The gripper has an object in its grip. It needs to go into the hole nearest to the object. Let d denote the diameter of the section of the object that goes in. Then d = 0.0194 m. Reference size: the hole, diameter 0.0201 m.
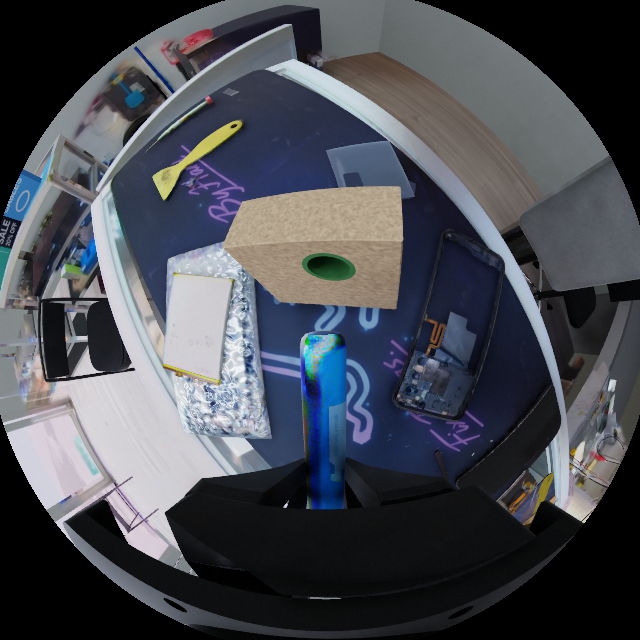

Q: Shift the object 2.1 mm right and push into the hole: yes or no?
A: No. That move goes the wrong way. Tilt the object's rear end 11 deg left and 17 deg closer to the camera, pivoting on its leading end. Shift the object 2.1 mm left. Then guide it straight in.
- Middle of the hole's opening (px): (328, 268)
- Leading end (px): (322, 331)
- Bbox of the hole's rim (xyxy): [307, 256, 350, 278]
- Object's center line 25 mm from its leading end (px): (323, 389)
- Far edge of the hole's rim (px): (327, 277)
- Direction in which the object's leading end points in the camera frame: [-0.02, -1.00, -0.02]
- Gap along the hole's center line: 29.8 mm
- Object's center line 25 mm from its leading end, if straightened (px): (312, 391)
